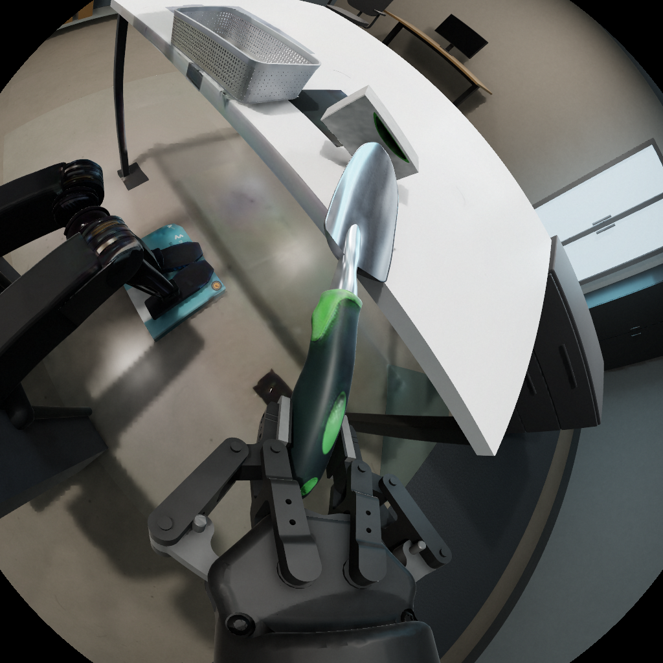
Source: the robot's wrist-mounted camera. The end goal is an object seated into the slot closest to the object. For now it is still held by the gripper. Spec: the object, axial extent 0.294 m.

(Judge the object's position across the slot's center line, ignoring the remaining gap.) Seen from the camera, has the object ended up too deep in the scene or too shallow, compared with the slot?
Too deep
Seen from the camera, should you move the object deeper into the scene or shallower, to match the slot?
Shallower
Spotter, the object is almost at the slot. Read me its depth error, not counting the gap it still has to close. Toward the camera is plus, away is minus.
-5.0 mm
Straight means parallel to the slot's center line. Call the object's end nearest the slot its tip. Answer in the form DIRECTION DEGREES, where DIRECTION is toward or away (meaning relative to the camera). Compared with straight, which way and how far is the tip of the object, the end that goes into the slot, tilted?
toward 8
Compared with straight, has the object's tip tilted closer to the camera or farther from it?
Closer to the camera.
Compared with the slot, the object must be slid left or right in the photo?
Right
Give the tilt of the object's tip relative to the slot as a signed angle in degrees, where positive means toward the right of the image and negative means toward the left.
+5°
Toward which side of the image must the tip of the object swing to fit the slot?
Left
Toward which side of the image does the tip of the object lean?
Right
